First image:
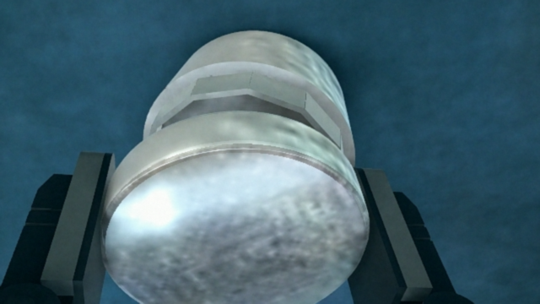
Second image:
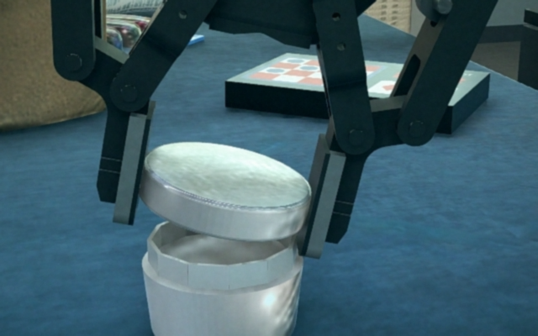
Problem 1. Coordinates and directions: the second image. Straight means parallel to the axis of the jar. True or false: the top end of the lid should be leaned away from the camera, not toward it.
True
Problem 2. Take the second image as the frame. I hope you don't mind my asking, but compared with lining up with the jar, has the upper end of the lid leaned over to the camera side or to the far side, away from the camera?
Camera side
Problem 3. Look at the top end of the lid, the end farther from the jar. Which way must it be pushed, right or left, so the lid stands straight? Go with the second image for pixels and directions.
Left
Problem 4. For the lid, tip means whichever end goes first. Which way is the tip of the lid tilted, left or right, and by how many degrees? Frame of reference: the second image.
Left, 12 degrees
